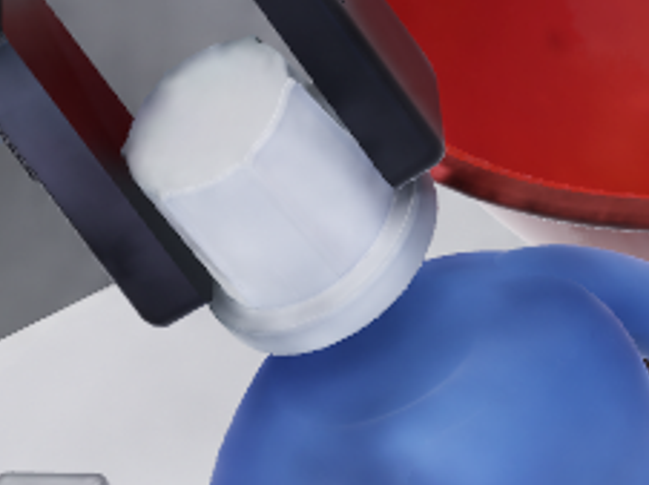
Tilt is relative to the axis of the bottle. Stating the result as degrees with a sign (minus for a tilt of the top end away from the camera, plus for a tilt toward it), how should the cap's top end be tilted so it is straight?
-7°
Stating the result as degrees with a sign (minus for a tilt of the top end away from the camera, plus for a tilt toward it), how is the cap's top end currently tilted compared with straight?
+7°
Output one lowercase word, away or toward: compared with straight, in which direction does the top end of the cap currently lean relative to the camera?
toward
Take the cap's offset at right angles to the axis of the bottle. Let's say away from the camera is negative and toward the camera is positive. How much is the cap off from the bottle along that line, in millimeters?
-2.3 mm
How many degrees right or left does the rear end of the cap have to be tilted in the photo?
14° right.
